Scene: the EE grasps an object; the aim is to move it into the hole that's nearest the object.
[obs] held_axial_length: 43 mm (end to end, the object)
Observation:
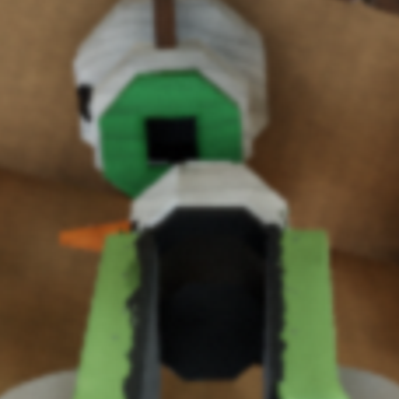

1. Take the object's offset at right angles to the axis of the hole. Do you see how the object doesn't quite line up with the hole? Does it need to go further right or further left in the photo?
It needs to go further left.

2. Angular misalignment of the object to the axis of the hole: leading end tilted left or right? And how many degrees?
1° right

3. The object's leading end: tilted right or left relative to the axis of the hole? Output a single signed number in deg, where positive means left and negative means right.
-1

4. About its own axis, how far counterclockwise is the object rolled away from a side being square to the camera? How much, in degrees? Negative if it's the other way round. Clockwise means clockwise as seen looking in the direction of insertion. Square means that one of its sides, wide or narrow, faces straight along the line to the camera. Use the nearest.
-1

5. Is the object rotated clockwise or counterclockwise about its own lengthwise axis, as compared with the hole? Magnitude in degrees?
5° clockwise

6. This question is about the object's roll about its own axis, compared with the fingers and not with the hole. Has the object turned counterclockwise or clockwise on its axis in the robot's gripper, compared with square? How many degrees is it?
1° clockwise

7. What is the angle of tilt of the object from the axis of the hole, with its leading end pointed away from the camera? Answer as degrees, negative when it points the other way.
-9

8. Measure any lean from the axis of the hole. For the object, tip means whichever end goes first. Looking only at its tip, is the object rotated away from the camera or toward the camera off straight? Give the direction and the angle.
Toward the camera, 9°
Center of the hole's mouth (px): (171, 144)
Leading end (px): (208, 173)
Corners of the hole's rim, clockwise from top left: (140, 118), (198, 114), (203, 168), (145, 173)
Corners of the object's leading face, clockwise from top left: (189, 157), (228, 157), (227, 190), (188, 190)
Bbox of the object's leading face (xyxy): [188, 157, 228, 190]
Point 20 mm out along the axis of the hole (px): (171, 186)
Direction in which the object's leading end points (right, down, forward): [-0.08, -0.42, 0.91]
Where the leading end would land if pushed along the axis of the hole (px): (207, 160)
